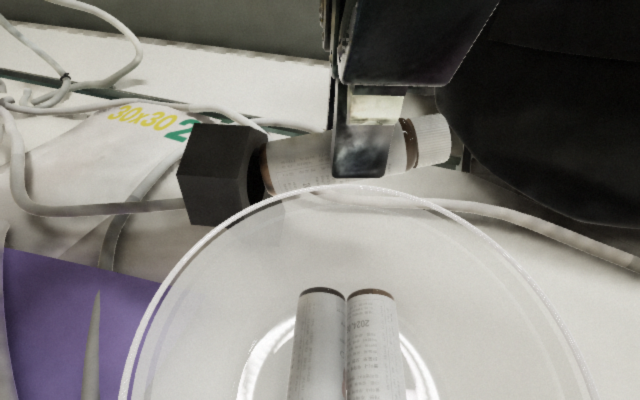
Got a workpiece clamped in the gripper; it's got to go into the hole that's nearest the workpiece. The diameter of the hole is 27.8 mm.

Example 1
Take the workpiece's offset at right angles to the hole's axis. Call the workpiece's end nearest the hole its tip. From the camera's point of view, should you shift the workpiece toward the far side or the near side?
The far side
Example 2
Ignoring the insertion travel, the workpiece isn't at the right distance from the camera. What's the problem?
It's too close to the camera.
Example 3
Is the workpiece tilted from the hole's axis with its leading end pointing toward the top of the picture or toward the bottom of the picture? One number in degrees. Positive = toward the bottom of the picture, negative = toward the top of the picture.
14
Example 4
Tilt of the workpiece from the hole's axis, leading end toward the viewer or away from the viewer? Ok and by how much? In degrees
Toward, 4°
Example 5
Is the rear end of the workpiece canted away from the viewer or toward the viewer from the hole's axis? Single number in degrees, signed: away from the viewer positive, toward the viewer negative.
4
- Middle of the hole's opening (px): (257, 178)
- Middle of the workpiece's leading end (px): (265, 170)
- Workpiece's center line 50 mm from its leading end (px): (378, 149)
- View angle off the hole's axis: 72°
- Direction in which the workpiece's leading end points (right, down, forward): [-0.98, 0.18, 0.05]
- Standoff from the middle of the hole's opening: 4.1 mm
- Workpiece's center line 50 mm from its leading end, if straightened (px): (380, 178)
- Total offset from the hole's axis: 4.4 mm
